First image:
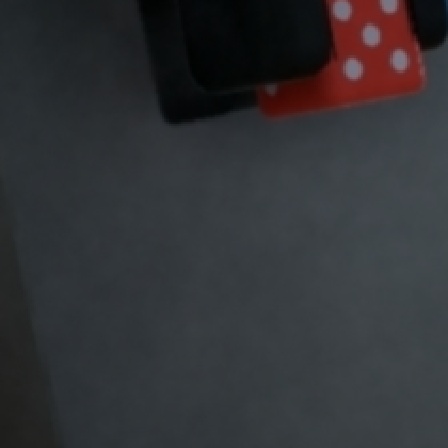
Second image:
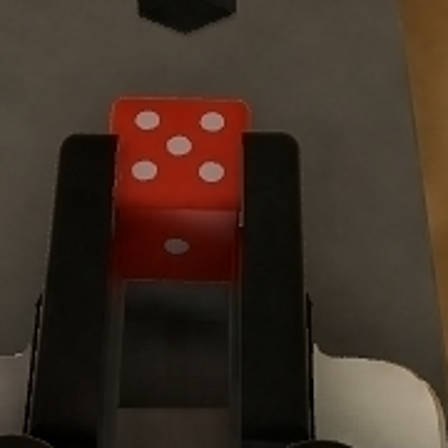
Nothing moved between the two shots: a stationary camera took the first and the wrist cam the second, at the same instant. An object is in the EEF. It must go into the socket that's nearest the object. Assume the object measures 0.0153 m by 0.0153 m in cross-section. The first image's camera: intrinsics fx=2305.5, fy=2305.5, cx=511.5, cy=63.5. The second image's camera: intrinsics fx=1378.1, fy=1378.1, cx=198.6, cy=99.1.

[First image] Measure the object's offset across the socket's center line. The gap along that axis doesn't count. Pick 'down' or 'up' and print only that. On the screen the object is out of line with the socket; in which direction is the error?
down
